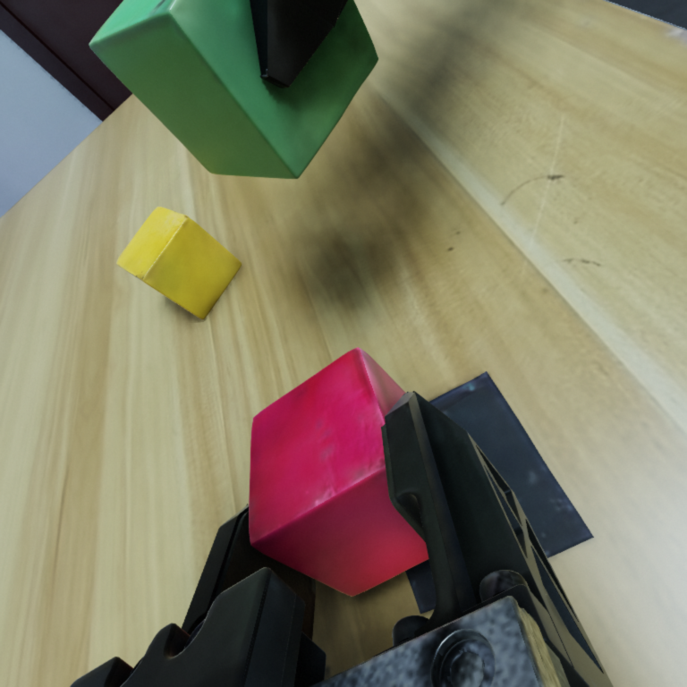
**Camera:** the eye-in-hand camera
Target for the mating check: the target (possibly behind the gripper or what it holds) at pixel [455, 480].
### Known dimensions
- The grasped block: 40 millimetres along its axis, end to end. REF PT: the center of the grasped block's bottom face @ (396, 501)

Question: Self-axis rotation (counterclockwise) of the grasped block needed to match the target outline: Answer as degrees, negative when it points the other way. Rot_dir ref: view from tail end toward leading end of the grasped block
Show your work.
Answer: Across its leading end, its midline runs from (342, 531) to (454, 469)
Matched to the target, that would run from (342, 530) to (455, 469)
So it's rolled about 1° counterclockwise
Answer: -1

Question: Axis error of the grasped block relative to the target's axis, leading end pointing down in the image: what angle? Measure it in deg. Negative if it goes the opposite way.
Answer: +8

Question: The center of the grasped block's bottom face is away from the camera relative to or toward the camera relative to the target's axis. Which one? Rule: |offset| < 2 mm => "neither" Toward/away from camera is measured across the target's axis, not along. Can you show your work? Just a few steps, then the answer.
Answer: Leading end at (396, 501), target at (455, 480)
Gap along the axis ≈ 8.2 mm
Pushed straight on, it lands at (407, 506)
Its miss has a component of 33.4 px away from the camera
Scale that way ≈ 3.26 px/mm
Offset = 33.4 / 3.26 = 10.2 mm
Answer: away

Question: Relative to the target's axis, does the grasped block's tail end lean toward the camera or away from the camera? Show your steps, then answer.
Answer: If it were straight, the grasped block would be seen about 26° from end-on
It's seen about 39° from end-on
Its tail end leans 39 - 26 = 13° away from the camera, so its leading end points toward the camera
Answer: away

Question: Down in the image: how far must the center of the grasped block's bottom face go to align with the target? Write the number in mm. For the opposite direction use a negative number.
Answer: -13.3
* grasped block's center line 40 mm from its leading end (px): (310, 433)
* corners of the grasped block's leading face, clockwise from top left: (333, 477), (432, 418), (483, 534), (353, 600)
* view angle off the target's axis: 21 degrees
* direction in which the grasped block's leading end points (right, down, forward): [0.58, 0.60, 0.54]
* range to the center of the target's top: 13.9 cm
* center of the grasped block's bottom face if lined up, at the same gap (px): (446, 474)
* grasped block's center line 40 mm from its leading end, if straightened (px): (322, 469)
